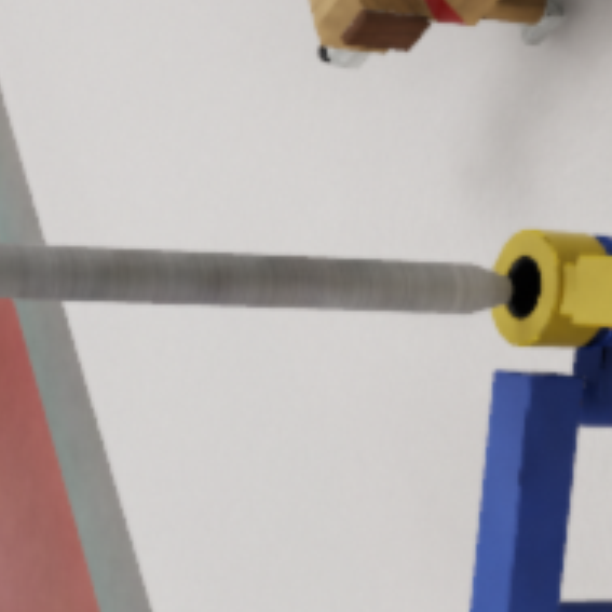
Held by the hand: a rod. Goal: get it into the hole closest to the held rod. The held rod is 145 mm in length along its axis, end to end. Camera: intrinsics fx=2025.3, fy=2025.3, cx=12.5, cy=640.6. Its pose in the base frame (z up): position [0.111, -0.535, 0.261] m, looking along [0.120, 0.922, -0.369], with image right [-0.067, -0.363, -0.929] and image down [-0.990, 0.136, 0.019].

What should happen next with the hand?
Shift the rod 1.6 mm farther from the camera. Then push it straight in.
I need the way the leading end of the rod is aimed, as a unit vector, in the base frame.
[0.00, -0.03, -1.00]
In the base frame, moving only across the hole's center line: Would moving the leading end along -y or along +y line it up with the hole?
+y
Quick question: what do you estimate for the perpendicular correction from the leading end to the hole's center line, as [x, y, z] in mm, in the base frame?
[0.9, 1.4, 0.0]
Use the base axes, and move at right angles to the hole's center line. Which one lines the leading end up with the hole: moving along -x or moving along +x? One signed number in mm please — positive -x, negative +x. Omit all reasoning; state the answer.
-0.9
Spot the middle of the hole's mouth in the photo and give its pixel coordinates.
x=522, y=287
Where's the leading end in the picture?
x=504, y=290
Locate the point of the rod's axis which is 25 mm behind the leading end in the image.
x=318, y=283
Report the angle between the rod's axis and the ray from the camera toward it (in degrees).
56
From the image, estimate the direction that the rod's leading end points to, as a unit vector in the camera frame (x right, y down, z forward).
[0.94, -0.03, 0.34]
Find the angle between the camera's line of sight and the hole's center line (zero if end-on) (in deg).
55
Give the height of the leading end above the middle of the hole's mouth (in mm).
3.6
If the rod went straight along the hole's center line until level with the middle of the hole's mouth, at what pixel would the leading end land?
x=529, y=291
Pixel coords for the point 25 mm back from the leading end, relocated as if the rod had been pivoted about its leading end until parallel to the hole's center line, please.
x=321, y=280
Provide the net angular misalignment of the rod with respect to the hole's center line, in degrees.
2
